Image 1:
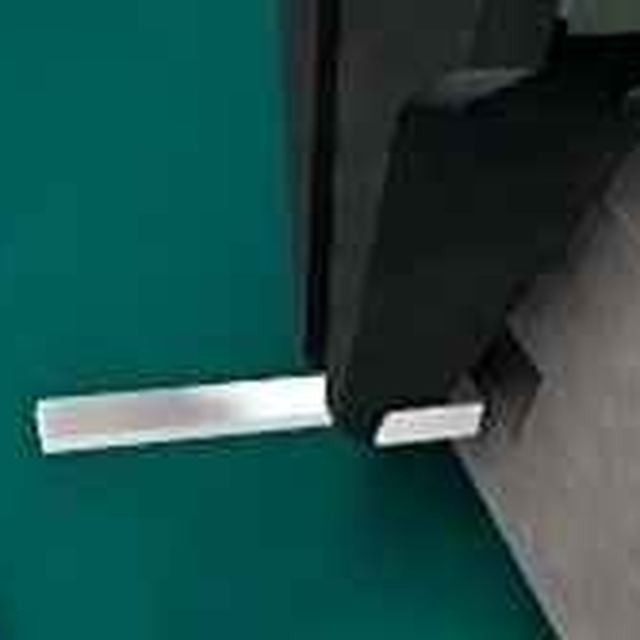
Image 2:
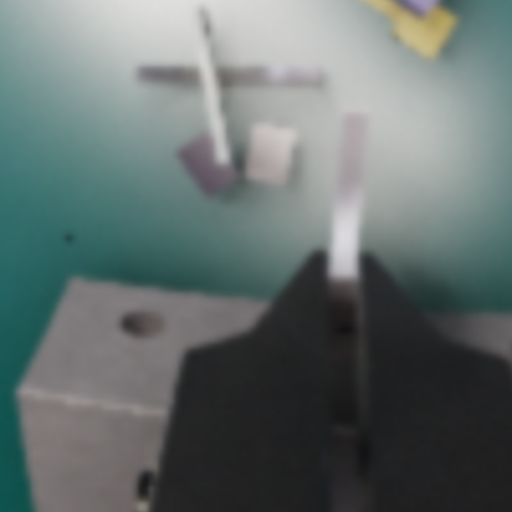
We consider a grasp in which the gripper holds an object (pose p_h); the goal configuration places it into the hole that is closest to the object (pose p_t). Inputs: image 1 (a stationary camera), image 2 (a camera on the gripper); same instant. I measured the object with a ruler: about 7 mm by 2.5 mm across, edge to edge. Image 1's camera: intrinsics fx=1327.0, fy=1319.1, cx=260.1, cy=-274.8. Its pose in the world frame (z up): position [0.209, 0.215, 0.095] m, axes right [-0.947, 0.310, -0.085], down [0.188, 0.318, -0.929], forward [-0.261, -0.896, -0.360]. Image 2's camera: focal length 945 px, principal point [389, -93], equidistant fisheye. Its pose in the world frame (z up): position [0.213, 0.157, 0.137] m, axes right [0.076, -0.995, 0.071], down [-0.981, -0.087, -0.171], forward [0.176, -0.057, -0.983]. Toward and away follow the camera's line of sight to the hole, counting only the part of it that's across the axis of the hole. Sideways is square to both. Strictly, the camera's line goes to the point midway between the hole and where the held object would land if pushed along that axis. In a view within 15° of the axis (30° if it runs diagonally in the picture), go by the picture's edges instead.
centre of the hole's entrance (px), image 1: [492, 354]
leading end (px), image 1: [455, 378]
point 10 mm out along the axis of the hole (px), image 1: [360, 358]
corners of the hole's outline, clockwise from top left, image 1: [470, 267], [543, 377], [516, 448], [447, 333]
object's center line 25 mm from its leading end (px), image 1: [92, 411]
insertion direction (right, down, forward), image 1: [0.92, 0.15, 0.37]
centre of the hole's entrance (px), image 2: [336, 343]
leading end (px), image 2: [338, 320]
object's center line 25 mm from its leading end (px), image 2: [354, 136]
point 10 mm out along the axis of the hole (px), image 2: [343, 277]
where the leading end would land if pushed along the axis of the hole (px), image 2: [337, 334]
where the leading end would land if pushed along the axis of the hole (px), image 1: [483, 377]
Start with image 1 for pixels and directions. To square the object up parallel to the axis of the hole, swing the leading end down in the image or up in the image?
down
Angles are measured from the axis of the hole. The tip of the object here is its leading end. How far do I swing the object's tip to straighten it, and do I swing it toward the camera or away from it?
2°, away from the camera
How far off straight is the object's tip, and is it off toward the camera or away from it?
2°, toward the camera
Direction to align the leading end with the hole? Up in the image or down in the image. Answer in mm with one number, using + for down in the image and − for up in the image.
-1.4
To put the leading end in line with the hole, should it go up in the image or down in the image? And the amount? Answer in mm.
up, 1.4 mm
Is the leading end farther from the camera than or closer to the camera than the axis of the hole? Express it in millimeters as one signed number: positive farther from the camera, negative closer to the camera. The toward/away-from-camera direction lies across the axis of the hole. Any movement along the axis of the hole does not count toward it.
1.4
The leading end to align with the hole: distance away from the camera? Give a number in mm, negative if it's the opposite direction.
-1.4
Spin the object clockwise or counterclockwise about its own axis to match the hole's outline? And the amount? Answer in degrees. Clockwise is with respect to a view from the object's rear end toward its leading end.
clockwise, 1°
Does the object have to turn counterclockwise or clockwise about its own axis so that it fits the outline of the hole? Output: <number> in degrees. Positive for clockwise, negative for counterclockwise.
1
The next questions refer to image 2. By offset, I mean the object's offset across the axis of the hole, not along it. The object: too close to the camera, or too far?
Too far
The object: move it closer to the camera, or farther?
Closer
